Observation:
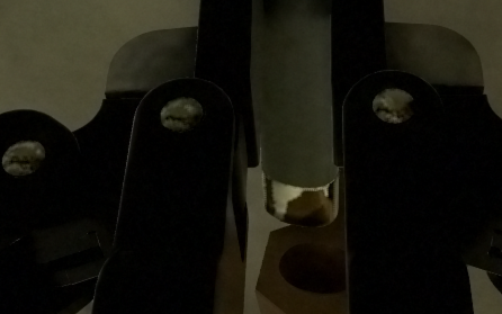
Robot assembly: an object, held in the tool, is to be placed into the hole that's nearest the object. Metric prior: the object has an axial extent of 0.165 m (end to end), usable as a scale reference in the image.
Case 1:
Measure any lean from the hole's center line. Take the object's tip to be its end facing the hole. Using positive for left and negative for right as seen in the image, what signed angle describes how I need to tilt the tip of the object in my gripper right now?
-4°

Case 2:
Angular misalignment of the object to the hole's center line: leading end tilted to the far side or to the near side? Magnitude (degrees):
Far side, 3 deg

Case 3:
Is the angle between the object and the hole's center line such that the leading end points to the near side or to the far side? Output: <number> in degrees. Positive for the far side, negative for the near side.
3

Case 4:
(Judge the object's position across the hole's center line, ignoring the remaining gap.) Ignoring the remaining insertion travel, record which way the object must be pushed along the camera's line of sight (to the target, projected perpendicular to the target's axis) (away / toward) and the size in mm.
Toward, 9.2 mm

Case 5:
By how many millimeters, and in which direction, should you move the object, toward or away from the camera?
9.2 mm toward the camera
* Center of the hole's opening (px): (318, 267)
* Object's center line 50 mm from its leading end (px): (297, 61)
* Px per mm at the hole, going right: 4.7
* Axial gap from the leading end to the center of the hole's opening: 9.3 mm
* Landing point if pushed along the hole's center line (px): (304, 231)
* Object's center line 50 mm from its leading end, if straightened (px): (274, 54)
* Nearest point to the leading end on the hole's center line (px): (314, 245)
